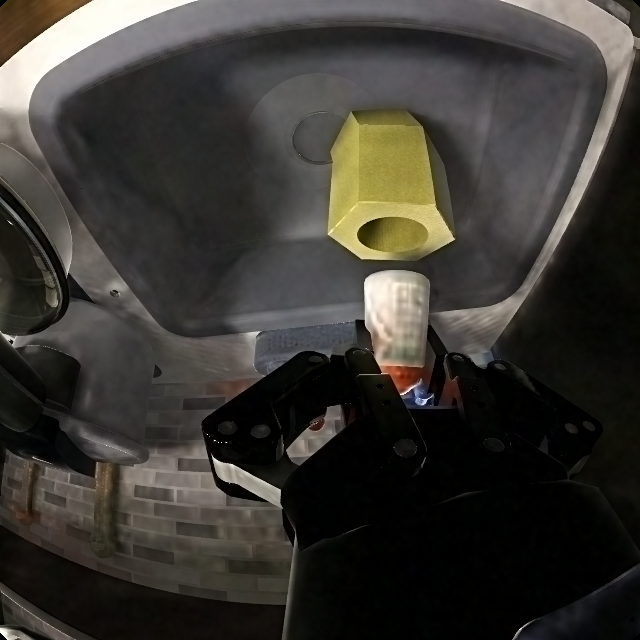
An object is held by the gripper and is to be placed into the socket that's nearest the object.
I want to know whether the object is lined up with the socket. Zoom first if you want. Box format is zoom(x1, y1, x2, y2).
zoom(280, 180, 510, 410)
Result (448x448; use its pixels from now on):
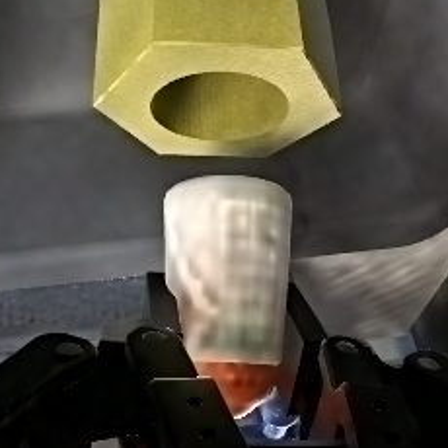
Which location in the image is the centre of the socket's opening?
(219, 109)
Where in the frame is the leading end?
(228, 193)
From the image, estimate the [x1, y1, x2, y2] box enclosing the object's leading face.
[165, 172, 290, 211]
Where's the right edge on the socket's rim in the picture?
(289, 109)
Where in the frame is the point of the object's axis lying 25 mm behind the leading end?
(226, 284)
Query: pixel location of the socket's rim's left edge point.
(150, 111)
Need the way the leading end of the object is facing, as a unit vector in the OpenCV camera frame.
[0.07, -0.98, 0.17]
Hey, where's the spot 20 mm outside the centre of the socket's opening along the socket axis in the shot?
(221, 179)
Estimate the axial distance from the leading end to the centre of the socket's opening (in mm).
17.9 mm
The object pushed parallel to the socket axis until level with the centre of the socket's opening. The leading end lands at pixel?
(227, 135)
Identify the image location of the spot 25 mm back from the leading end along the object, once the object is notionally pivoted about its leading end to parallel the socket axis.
(228, 283)
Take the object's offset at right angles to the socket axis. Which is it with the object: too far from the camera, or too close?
Too far from the camera, 15.1 mm.
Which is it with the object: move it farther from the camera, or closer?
Move it closer to the camera, 15.1 mm.
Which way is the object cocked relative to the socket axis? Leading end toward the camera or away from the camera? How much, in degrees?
Toward, 4°
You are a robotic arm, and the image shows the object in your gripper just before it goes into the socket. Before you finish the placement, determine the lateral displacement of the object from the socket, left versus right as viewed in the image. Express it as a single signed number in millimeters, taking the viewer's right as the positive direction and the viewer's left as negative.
+1.8 mm
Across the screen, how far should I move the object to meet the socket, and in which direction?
1.8 mm to the left
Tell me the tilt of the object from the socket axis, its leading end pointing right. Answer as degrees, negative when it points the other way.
1
